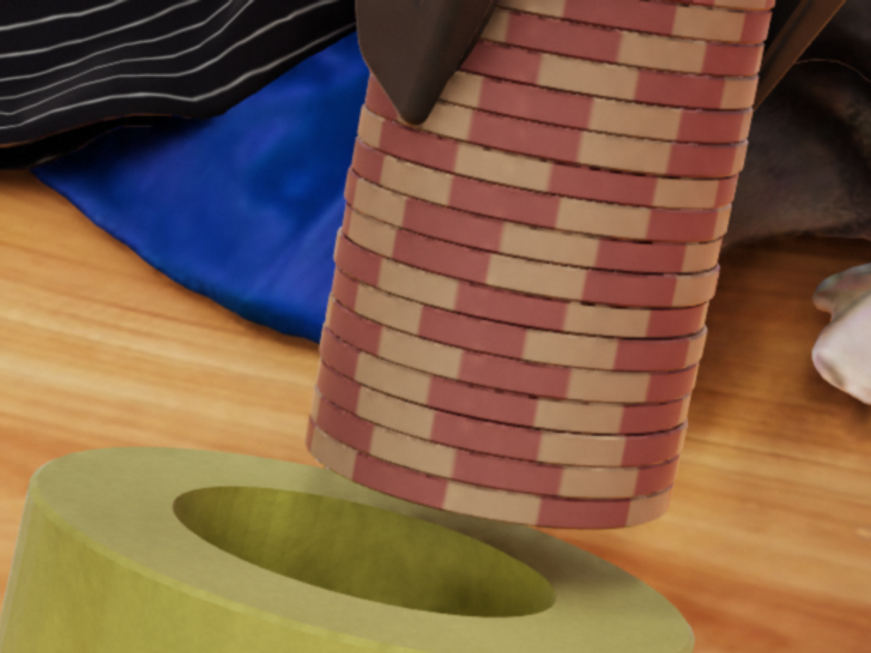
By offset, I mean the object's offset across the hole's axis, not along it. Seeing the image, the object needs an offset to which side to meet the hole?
The left
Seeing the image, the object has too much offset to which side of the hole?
The right
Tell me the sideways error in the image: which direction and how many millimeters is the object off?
Right, 10 mm
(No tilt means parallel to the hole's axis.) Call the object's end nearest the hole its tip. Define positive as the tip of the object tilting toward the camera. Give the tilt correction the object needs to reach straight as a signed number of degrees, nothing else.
2
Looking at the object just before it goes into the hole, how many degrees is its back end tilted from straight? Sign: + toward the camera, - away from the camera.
+2°
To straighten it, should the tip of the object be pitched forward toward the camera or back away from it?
The tip should be pitched forward toward the camera.
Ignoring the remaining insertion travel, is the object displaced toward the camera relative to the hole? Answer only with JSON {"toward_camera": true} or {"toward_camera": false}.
{"toward_camera": false}
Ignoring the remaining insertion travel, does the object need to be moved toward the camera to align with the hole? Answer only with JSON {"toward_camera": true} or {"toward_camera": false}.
{"toward_camera": true}
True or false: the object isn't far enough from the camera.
False
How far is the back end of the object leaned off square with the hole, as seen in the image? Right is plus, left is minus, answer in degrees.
-4°
